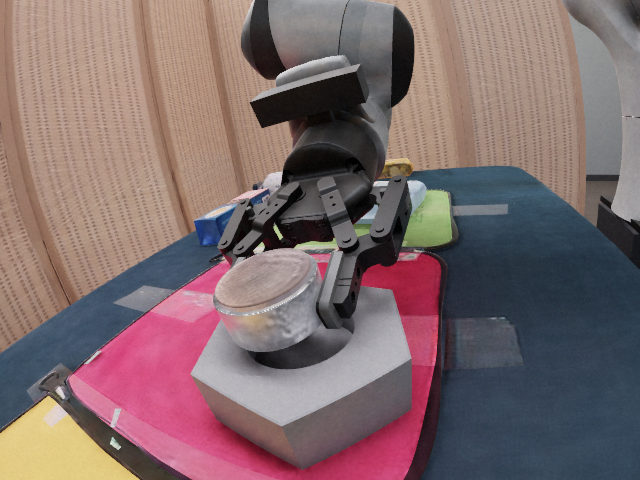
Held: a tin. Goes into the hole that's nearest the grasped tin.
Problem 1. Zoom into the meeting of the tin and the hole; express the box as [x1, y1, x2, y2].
[130, 190, 410, 470]
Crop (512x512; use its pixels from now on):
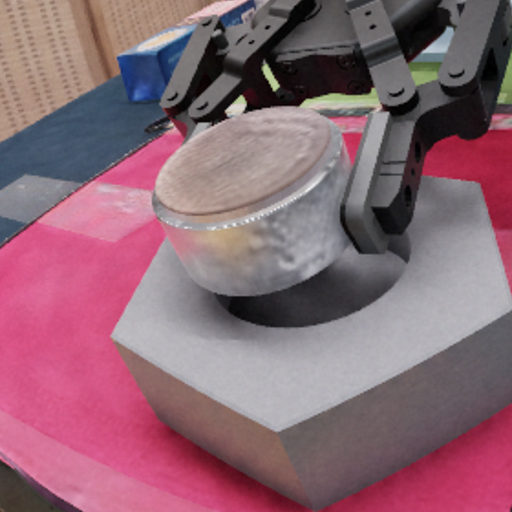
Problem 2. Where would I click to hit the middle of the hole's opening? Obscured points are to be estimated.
(309, 257)
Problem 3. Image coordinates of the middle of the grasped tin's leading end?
(272, 228)
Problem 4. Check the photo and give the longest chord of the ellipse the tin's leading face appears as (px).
189 px
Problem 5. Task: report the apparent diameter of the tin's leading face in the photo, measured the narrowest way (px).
110 px
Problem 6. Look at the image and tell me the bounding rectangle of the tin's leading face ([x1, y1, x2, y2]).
[185, 172, 364, 298]
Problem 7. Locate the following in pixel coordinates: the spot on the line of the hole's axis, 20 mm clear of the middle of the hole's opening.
(295, 204)
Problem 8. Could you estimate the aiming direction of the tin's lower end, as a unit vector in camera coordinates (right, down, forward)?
[0.27, 0.87, 0.41]
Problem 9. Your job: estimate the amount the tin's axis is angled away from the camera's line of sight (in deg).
55°
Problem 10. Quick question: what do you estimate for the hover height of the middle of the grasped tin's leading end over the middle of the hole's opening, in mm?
12 mm
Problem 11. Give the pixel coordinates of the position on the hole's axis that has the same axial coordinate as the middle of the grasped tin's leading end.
(301, 227)
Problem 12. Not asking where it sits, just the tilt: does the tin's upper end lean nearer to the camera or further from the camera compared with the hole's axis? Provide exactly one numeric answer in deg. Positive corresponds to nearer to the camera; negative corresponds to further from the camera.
4
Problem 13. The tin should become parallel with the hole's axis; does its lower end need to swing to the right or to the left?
left
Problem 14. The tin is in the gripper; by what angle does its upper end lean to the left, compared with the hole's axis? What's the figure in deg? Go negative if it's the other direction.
6
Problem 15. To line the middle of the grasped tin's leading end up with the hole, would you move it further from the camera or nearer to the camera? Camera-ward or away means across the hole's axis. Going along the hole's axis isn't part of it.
nearer
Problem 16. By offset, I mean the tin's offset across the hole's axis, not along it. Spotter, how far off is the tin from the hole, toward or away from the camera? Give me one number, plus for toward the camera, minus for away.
-4 mm
